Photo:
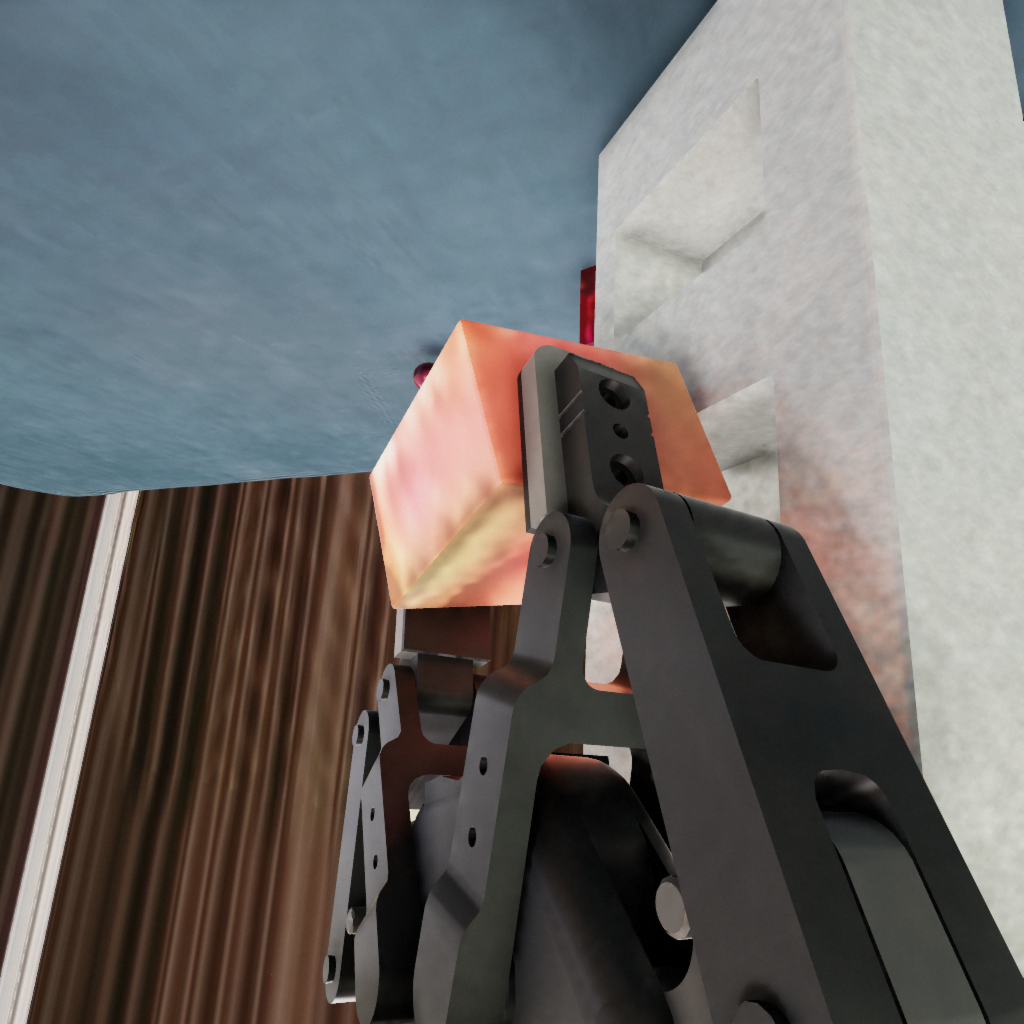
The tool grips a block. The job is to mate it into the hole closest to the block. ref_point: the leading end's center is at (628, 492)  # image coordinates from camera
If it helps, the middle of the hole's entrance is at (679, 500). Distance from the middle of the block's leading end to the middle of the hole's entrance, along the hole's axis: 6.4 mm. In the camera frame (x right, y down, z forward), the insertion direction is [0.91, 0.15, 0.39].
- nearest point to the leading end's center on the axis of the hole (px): (657, 496)
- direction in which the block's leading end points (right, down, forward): [0.85, 0.02, 0.52]

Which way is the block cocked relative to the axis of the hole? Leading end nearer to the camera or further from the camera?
further

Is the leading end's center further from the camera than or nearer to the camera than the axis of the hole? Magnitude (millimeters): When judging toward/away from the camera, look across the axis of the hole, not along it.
further, 13.0 mm

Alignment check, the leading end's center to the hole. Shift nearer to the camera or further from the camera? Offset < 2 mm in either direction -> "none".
nearer
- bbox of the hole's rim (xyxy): [609, 373, 783, 596]
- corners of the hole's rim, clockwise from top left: (611, 457), (773, 373), (783, 567), (609, 596)

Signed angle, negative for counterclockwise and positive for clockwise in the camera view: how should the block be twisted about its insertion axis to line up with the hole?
17°

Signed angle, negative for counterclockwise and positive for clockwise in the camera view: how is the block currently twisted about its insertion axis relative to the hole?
-17°
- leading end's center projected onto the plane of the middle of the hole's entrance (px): (648, 496)
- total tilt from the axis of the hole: 11°
